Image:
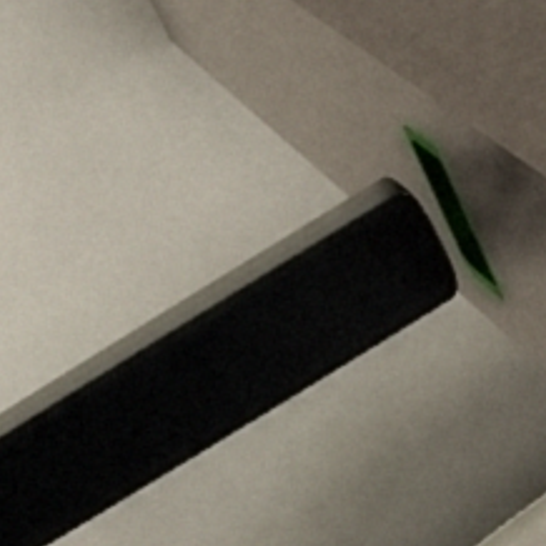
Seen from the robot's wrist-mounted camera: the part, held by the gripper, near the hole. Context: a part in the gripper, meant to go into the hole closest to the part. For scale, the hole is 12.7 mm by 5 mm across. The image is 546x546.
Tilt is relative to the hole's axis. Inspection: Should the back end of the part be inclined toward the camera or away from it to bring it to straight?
The back end should be inclined 1.6° toward the camera.
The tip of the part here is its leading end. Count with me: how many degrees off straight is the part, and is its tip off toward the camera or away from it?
1.6 degrees, toward the camera.
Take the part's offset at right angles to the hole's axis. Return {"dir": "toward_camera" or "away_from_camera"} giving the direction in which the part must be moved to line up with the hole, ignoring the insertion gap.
{"dir": "away_from_camera"}
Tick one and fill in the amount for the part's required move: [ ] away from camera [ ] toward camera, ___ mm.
Away from camera, 2 mm
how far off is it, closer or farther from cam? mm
closer, 2 mm
